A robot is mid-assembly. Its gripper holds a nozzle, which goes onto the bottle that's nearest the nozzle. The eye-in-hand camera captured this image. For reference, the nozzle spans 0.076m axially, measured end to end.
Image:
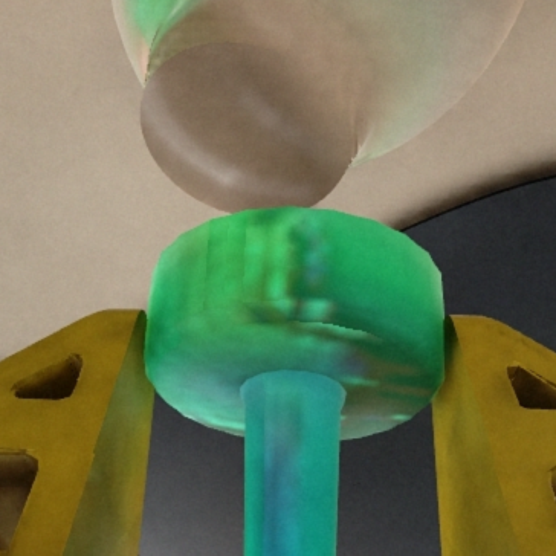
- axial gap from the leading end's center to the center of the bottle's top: 10.6 mm
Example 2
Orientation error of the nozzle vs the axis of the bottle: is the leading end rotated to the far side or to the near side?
near side
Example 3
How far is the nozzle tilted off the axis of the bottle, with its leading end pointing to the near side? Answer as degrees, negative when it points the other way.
10
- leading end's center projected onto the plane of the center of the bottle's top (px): x=314, y=224
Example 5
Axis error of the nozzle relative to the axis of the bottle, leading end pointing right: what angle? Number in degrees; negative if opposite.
-12
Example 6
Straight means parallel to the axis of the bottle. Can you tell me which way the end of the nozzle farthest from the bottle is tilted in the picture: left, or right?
Right
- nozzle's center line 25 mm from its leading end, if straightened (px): x=245, y=479
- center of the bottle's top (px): x=243, y=137
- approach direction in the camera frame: [0.21, -0.68, 0.70]
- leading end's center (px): x=297, y=287
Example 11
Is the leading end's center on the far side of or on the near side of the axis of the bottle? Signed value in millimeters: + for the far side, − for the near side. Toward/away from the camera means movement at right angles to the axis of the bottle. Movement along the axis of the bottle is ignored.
9.3
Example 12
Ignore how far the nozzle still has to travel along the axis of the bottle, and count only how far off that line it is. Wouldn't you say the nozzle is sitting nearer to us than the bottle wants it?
No
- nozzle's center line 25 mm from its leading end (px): x=288, y=508
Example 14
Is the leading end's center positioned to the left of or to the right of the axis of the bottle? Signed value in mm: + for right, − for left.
10.9
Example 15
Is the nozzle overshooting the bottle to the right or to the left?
right
